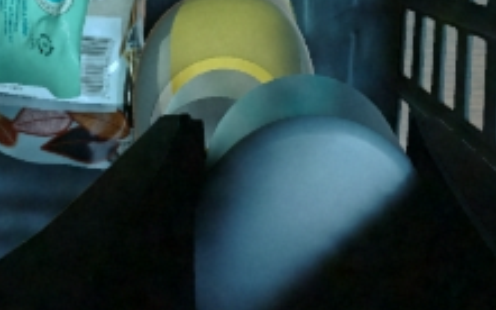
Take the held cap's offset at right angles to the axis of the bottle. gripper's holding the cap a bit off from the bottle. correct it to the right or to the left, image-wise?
to the left

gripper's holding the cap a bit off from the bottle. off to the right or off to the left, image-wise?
to the right

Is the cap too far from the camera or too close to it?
Too close to the camera, by 5.6 mm.

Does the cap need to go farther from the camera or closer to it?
Farther from the camera, by 5.6 mm.
